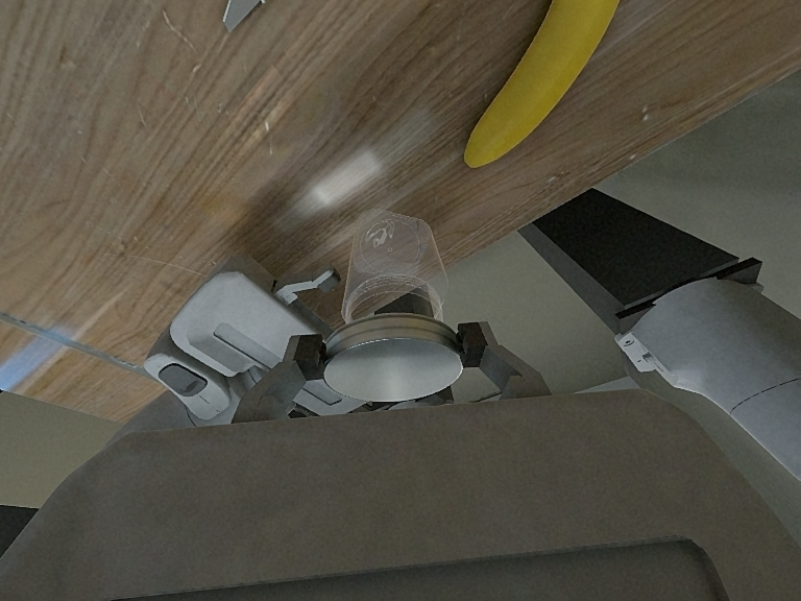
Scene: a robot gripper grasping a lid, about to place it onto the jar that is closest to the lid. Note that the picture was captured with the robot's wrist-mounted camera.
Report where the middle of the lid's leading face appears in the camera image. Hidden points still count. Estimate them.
[392, 354]
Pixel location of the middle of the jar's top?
[395, 328]
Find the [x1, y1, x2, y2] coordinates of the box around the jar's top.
[345, 290, 443, 358]
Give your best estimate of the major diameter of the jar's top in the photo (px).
98 px
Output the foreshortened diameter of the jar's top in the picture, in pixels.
68 px
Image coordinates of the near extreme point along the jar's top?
[393, 290]
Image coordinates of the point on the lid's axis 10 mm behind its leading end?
[393, 368]
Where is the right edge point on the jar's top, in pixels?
[443, 325]
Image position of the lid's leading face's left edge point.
[325, 358]
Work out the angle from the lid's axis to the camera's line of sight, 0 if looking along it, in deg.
60.4°
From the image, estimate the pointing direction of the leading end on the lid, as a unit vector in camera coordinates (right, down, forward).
[-0.07, -0.75, 0.66]
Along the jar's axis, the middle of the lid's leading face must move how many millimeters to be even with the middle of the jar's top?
36.8 mm
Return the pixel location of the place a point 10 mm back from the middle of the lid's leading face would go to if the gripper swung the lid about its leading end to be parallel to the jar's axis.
[393, 367]
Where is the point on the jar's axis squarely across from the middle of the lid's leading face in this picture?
[397, 369]
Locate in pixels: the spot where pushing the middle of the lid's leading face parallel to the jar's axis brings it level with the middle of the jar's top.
[390, 313]
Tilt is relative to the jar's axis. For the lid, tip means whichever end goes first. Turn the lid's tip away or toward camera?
away
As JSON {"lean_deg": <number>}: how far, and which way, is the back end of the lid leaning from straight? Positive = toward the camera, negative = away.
{"lean_deg": -8.0}
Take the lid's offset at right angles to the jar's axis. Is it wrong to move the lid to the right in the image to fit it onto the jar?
No
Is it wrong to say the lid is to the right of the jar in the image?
Yes
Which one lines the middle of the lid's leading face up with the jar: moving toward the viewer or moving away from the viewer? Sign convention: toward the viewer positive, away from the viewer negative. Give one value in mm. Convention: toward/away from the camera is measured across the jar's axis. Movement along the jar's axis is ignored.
-16.5
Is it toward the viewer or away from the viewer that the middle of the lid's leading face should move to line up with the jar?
away
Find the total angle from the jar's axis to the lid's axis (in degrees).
8.0°
